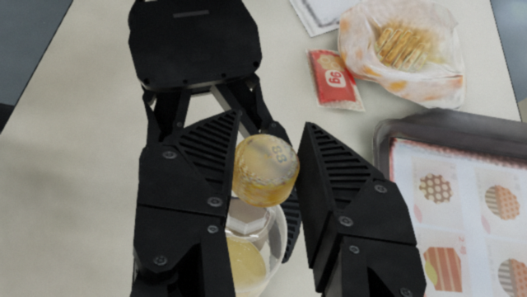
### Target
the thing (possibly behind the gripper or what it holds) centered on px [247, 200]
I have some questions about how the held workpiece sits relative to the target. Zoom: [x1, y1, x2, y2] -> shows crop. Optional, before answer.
[200, 130, 330, 260]
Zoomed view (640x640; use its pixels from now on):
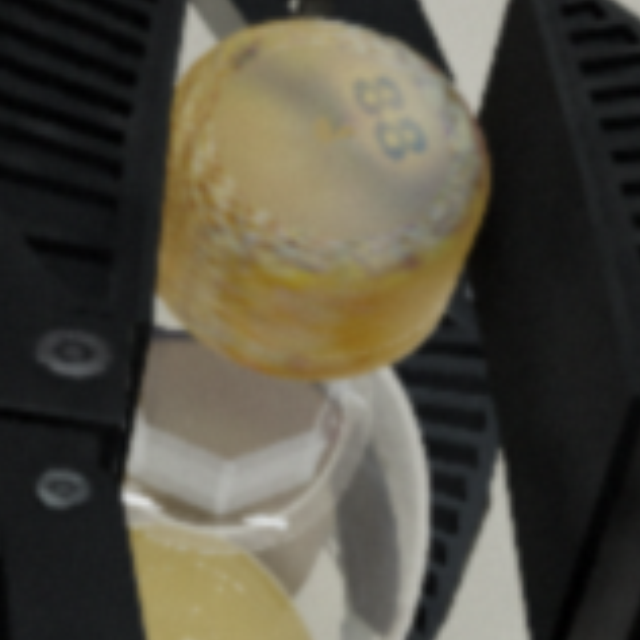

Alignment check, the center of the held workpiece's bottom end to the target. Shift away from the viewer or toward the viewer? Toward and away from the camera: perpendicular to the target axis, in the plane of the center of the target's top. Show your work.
Leading end at (297, 244), target at (232, 347)
Gap along the axis ≈ 5.5 mm
Pushed straight on, it lands at (291, 267)
Its miss has a component of 91.1 px away from the viewer
Scale that way ≈ 9.57 px/mm
Offset = 91.1 / 9.57 = 9.5 mm
So: Toward

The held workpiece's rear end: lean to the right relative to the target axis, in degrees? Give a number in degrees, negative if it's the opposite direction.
+3

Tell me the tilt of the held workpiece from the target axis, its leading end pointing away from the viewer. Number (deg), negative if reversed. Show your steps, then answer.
If it were straight, the held workpiece would be seen about 25° from end-on
It's seen about 37° from end-on
Its rear end leans 37 - 25 = 12° away from the viewer, so its leading end points toward the viewer
So: -12

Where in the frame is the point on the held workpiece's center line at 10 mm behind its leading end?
(317, 182)

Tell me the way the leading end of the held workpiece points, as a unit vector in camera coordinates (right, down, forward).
[-0.19, 0.63, 0.75]

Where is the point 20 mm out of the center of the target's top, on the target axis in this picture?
(249, 263)
